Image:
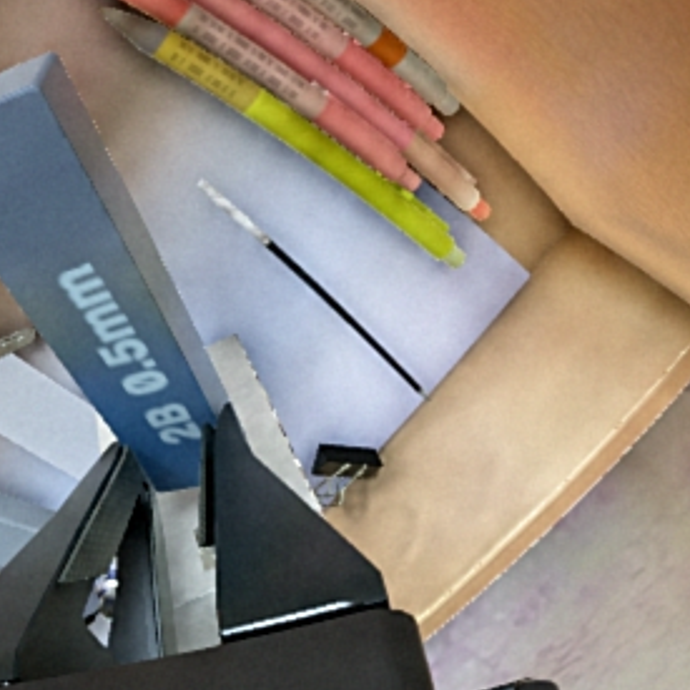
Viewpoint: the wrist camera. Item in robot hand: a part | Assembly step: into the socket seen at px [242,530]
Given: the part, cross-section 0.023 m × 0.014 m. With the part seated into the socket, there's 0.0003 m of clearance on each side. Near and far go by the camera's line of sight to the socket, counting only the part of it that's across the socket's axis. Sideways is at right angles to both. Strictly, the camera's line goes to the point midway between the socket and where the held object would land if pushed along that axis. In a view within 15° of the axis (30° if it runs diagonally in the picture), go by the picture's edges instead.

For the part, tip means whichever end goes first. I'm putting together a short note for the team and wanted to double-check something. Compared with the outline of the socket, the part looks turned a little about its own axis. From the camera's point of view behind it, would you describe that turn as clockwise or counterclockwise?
Clockwise
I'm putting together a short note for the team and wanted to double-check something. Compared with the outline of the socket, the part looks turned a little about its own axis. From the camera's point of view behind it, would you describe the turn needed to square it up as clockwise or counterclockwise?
Counterclockwise
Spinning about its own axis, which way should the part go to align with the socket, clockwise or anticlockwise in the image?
It should go anticlockwise.
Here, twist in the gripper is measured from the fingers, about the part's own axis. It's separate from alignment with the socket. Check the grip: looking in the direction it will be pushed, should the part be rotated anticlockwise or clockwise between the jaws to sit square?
It should be rotated anticlockwise between the jaws.
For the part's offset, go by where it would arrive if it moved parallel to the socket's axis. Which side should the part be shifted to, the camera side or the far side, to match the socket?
The camera side, 14 mm.
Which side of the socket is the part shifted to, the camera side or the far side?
The far side, 14 mm.
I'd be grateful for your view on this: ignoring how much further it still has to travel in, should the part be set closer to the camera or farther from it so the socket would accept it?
closer
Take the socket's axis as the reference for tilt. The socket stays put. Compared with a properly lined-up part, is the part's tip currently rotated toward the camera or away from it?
The tip is rotated 12.0° away from the camera.
